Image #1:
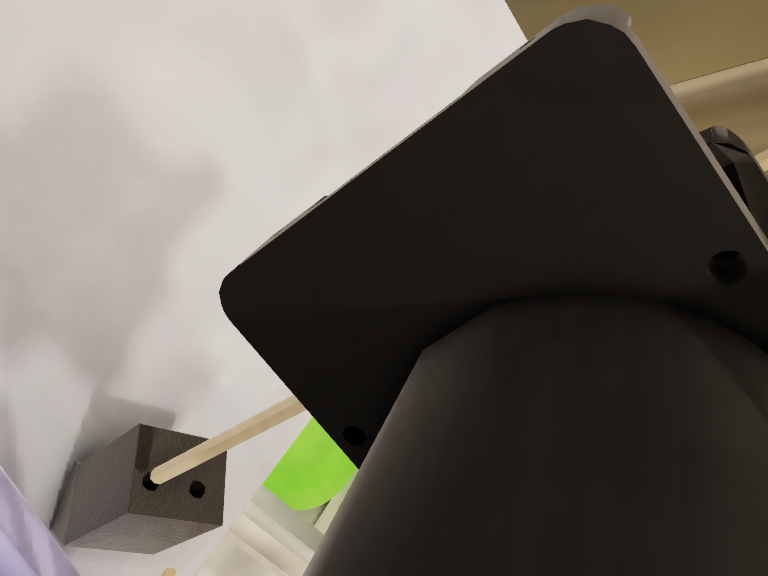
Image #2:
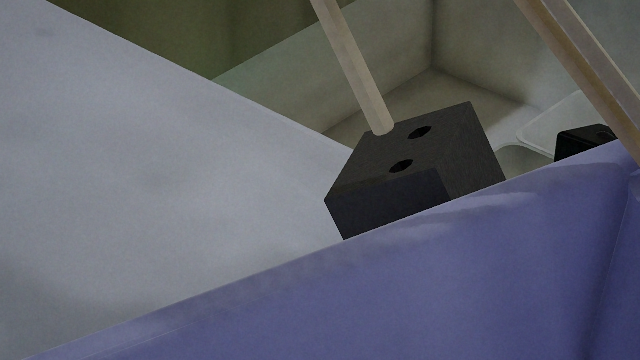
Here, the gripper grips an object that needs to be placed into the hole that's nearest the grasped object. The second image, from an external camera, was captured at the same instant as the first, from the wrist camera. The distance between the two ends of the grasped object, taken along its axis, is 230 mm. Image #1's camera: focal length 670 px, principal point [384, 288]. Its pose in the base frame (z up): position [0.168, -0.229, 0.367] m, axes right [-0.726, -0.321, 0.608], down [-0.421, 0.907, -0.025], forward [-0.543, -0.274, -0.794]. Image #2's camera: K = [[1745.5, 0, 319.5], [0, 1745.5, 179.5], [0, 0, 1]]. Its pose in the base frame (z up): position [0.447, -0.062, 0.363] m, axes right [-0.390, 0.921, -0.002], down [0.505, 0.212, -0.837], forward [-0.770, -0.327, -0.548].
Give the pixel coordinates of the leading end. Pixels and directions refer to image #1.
[155, 476]
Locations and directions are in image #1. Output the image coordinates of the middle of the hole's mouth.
[151, 481]
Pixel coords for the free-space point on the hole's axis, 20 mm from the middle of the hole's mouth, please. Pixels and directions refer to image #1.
[176, 467]
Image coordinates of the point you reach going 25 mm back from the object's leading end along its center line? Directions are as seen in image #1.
[194, 456]
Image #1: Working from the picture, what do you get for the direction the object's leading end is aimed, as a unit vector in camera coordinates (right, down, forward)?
[-0.73, 0.44, 0.52]
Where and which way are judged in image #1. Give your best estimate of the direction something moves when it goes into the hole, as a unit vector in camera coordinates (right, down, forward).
[-0.69, 0.44, 0.58]
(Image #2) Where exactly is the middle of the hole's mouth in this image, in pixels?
[401, 166]
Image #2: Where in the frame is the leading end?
[385, 131]
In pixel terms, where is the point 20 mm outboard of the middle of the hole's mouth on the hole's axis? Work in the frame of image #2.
[371, 105]
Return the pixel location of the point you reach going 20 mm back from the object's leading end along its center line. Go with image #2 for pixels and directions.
[354, 67]
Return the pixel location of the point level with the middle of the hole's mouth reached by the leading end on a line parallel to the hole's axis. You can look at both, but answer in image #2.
[404, 171]
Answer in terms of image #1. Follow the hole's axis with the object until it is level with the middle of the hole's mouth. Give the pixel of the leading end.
[139, 486]
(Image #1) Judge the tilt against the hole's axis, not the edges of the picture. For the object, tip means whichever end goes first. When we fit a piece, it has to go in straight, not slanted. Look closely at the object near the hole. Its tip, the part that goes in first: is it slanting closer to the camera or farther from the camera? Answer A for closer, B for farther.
A
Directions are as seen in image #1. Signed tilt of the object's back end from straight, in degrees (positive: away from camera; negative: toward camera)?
+4°
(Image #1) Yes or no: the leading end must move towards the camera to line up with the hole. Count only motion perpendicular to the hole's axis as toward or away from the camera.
No
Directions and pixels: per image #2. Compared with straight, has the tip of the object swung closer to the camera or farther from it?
closer
